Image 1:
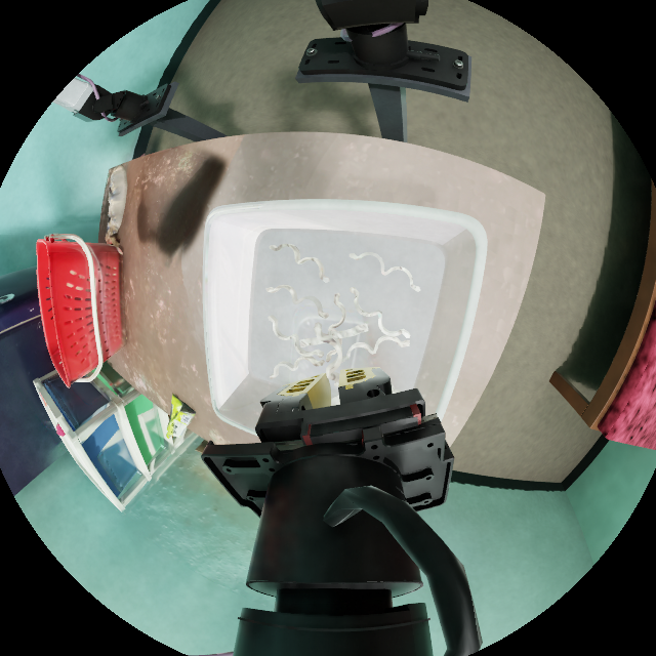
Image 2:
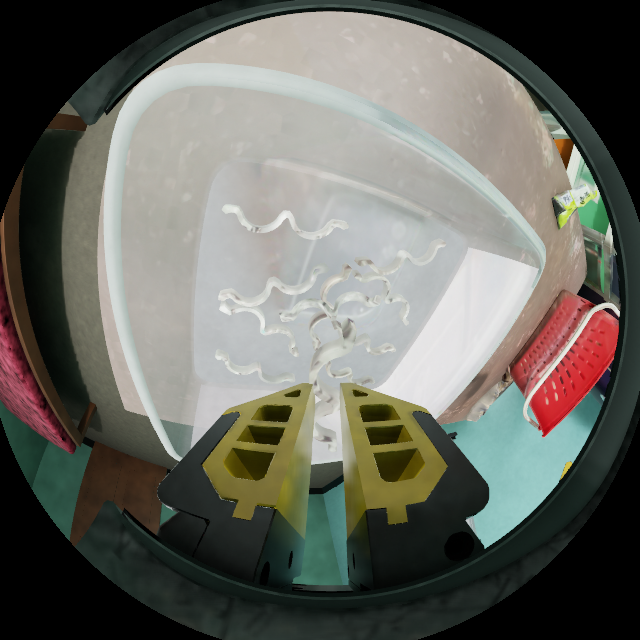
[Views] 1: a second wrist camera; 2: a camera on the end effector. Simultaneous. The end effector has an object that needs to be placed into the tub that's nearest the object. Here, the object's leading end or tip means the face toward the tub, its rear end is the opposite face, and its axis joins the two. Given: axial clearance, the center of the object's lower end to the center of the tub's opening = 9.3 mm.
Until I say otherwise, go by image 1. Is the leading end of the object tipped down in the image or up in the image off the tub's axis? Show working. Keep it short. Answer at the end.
Leading end at (334, 368)
10 mm back along its center line: (334, 376)
If it were straight, that would be at (330, 374)
The difference has a component of 1.5 px down in the image
At about 1.24 px/mm, that's 1.5 / 1.24 = 1.2 mm
Its rear end leans asin(1.2 / 10) = 7° that way, so its leading end points up in the image
=> Up
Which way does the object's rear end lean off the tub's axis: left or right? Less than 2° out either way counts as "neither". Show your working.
Leading end at (334, 368)
10 mm back along its center line: (334, 376)
If it were straight, that would be at (330, 374)
The difference has a component of 3.5 px right
At about 1.36 px/mm, that's 3.5 / 1.36 = 2.6 mm
Its rear end leans asin(2.6 / 10) = 15° that way, so its leading end points left
=> Right
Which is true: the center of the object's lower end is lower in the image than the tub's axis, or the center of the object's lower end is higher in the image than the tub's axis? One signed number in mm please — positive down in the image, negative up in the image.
7.3
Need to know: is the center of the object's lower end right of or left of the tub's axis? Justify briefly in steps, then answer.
Leading end at (334, 368), tub at (308, 351)
Gap along the axis ≈ 9.3 mm
Pushed straight in, it lands at (337, 363)
Its miss has a component of 29.4 px right
Scale that way ≈ 1.21 px/mm
Offset = 29.4 / 1.21 = 24.3 mm
=> Right
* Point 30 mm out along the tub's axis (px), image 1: (292, 366)
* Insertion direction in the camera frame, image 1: [0.30, -0.26, 0.92]
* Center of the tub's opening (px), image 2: (362, 385)
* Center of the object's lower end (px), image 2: (326, 394)
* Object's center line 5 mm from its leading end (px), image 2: (326, 402)
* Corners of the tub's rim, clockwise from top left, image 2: (135, 86), (547, 259), (408, 443), (179, 459)
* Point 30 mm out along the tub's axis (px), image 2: (383, 432)
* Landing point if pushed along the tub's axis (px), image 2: (321, 378)
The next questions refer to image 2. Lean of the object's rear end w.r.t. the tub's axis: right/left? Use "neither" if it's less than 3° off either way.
Left
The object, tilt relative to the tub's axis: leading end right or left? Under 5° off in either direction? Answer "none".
Right
